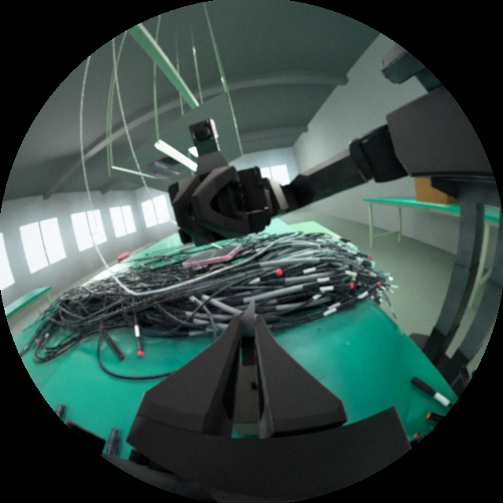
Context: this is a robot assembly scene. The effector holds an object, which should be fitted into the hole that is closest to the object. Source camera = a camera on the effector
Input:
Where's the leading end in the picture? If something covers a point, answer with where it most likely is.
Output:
[249, 364]

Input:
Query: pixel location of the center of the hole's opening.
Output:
[259, 385]

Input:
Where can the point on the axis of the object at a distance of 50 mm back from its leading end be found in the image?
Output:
[248, 315]

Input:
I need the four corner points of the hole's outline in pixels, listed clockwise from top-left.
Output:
[250, 382], [268, 380], [268, 388], [250, 390]

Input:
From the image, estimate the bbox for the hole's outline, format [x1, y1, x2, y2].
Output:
[250, 380, 268, 390]

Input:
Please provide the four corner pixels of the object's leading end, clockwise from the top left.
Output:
[241, 363], [255, 362], [256, 366], [242, 367]

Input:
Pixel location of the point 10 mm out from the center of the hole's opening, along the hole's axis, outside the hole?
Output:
[257, 379]

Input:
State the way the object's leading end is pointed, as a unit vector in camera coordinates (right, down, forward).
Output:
[0.00, 0.95, 0.32]

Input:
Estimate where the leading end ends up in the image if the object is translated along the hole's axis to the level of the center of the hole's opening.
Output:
[254, 379]

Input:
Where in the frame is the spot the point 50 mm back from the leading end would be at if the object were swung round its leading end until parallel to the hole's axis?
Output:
[231, 314]

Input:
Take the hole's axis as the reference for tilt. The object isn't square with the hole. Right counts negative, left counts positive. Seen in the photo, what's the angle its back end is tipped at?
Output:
-10.0°

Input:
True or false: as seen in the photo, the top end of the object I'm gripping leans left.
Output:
False

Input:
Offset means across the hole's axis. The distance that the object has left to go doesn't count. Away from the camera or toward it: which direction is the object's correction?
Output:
Toward the camera.

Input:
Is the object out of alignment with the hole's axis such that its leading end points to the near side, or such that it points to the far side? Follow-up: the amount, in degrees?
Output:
Far side, 5.7 degrees

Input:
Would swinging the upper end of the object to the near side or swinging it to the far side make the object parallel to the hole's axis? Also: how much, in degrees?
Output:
Far side, 5.7 degrees

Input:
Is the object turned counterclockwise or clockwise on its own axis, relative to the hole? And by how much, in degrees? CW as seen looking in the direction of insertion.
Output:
Counterclockwise, 7.2 degrees

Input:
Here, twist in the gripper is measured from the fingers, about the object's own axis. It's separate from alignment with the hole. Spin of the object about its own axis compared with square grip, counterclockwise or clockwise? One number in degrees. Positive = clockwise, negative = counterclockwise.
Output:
-7.4
